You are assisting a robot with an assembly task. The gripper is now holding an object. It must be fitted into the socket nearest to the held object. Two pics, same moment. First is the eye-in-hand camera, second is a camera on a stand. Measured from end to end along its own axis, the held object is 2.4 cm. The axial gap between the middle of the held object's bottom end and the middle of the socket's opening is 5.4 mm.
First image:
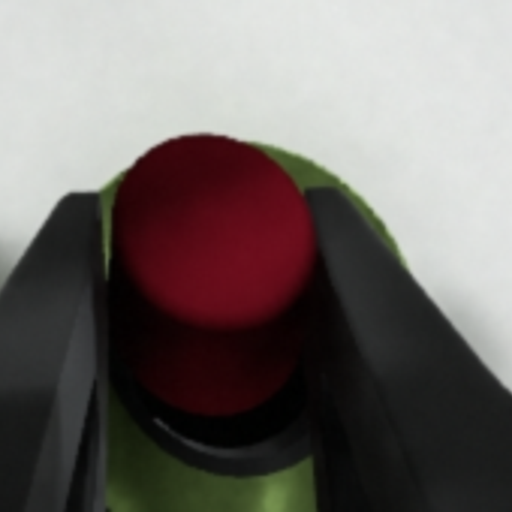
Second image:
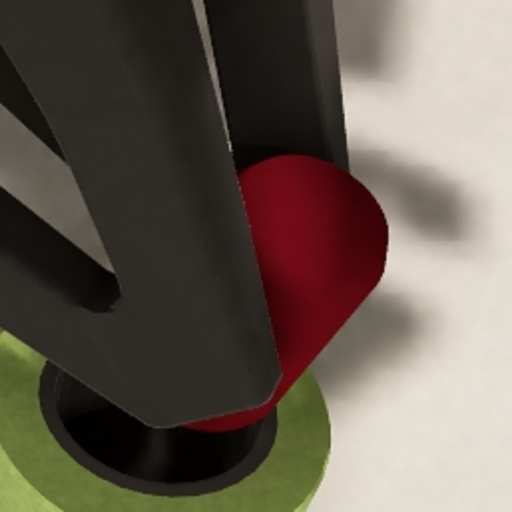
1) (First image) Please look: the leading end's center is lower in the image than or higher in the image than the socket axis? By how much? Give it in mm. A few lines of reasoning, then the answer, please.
Leading end at (205, 311), socket at (230, 336)
Gap along the axis ≈ 5.4 mm
Pushed straight in, it lands at (201, 314)
Its miss has a component of 21.9 px up in the image
Scale that way ≈ 11.38 px/mm
Offset = 21.9 / 11.38 = 1.9 mm
Answer: higher, 1.9 mm

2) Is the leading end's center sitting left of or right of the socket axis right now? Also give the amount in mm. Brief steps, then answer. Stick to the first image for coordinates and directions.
Leading end at (205, 311), socket at (230, 336)
Gap along the axis ≈ 5.4 mm
Pushed straight in, it lands at (201, 314)
Its miss has a component of 28.3 px left
Scale that way ≈ 10.8 px/mm
Offset = 28.3 / 10.8 = 2.6 mm
Answer: left, 2.6 mm

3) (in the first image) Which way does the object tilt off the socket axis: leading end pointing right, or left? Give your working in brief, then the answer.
Leading end at (205, 311)
20 mm back along its center line: (231, 239)
If it were straight, that would be at (221, 301)
The difference has a component of 11.2 px right
At about 13.36 px/mm, that's 11.2 / 13.36 = 0.8 mm
Its tail end leans asin(0.8 / 20) = 2° that way, so its leading end points left
Answer: left

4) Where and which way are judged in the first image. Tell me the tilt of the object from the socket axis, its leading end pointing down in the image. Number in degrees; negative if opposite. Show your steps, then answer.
Leading end at (205, 311)
20 mm back along its center line: (231, 239)
If it were straight, that would be at (221, 301)
The difference has a component of 62.9 px up in the image
At about 13.88 px/mm, that's 62.9 / 13.88 = 4.5 mm
Its tail end leans asin(4.5 / 20) = 13° that way, so its leading end points down in the image
Answer: 13
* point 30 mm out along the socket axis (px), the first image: (263, 327)
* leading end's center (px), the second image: (197, 357)
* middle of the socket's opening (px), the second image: (158, 397)
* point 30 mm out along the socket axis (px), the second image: (227, 178)
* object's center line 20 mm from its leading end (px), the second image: (288, 244)
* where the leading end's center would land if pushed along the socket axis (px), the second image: (186, 391)

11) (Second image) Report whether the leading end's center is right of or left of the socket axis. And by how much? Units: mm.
right, 2.5 mm
